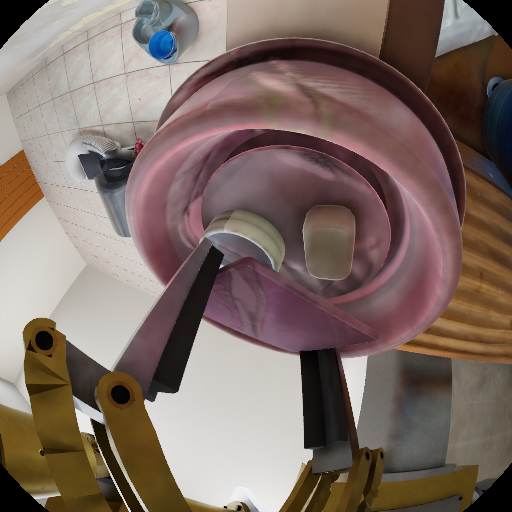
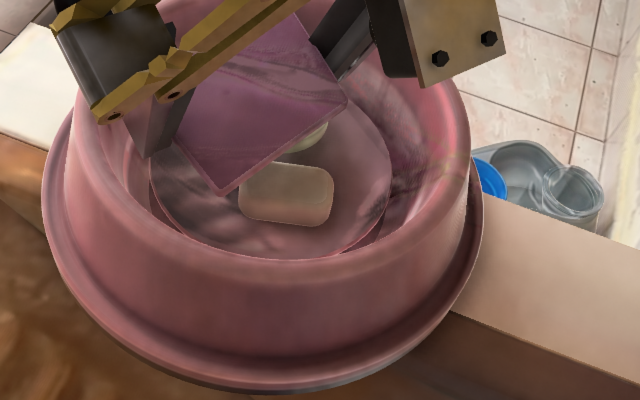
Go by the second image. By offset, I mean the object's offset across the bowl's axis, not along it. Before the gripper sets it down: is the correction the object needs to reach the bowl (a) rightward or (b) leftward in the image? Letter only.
a
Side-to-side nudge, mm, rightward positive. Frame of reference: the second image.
12.7 mm
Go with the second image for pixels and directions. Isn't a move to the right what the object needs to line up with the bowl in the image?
Yes
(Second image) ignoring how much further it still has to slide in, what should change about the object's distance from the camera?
make it closer
